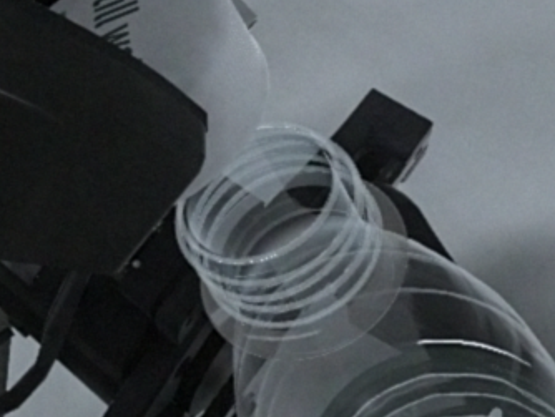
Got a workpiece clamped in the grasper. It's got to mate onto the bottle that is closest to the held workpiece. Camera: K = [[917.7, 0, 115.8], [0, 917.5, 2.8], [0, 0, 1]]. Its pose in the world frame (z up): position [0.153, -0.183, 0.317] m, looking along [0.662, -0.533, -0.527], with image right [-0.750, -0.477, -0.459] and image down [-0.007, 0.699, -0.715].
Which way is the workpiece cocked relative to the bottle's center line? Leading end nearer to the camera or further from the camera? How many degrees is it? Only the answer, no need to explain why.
nearer, 1°
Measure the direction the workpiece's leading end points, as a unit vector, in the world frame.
[-0.01, 0.00, -1.00]
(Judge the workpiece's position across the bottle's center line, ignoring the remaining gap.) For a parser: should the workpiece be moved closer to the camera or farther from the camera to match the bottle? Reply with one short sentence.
It should be moved farther from the camera.
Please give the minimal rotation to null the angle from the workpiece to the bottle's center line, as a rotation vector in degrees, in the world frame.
[0, -1, 0]
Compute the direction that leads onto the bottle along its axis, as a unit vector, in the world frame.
[0.00, 0.00, -1.00]
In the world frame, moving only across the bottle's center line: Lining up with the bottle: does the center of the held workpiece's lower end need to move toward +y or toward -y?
-y
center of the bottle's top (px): [255, 186]
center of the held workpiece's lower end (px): [148, 115]
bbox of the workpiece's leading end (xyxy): [37, 23, 270, 223]
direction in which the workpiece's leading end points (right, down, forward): [0.47, 0.72, 0.52]
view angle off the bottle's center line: 44°
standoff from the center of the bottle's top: 25.2 mm
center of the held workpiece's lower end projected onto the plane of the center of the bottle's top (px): [230, 235]
